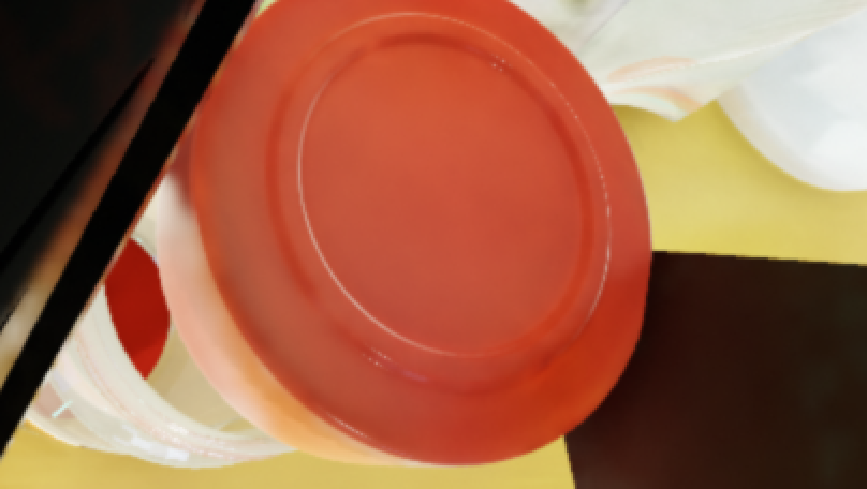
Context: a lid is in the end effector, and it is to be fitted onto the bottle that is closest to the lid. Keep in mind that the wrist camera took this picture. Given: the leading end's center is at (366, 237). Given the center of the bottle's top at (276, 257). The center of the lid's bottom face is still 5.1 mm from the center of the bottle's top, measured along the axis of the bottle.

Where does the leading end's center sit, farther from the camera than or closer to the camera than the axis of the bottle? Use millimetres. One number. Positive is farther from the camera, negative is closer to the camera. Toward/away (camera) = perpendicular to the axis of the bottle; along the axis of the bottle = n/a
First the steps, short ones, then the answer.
Leading end at (366, 237), bottle at (276, 257)
Gap along the axis ≈ 5.1 mm
Pushed straight on, it lands at (347, 242)
Its miss has a component of 72.8 px farther from the camera
Scale that way ≈ 7.37 px/mm
Offset = 72.8 / 7.37 = 9.9 mm
=> 9.9
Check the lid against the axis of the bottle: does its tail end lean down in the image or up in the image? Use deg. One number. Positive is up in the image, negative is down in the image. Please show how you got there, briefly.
Leading end at (366, 237)
20 mm back along its center line: (447, 189)
If it were straight, that would be at (459, 211)
The difference has a component of 24.0 px up in the image
At about 9.86 px/mm, that's 24.0 / 9.86 = 2.4 mm
Its tail end leans asin(2.4 / 20) = 7° that way, so its leading end points down in the image
=> 7
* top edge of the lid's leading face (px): (301, 47)
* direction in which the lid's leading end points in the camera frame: [-0.42, 0.37, 0.83]
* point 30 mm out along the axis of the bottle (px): (402, 220)
